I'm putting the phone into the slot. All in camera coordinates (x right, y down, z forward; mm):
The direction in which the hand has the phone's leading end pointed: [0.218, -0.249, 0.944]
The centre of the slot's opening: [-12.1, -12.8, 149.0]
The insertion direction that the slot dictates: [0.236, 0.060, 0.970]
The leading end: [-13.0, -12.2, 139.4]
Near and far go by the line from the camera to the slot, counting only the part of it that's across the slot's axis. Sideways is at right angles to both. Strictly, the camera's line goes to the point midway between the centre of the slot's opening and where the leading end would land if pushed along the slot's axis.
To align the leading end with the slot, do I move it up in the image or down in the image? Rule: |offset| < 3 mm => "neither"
neither

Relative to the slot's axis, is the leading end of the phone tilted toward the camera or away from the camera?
away

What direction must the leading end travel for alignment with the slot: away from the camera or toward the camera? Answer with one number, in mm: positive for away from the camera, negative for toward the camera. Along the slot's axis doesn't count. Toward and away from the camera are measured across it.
2

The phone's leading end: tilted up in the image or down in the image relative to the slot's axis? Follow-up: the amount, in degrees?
up, 16 degrees
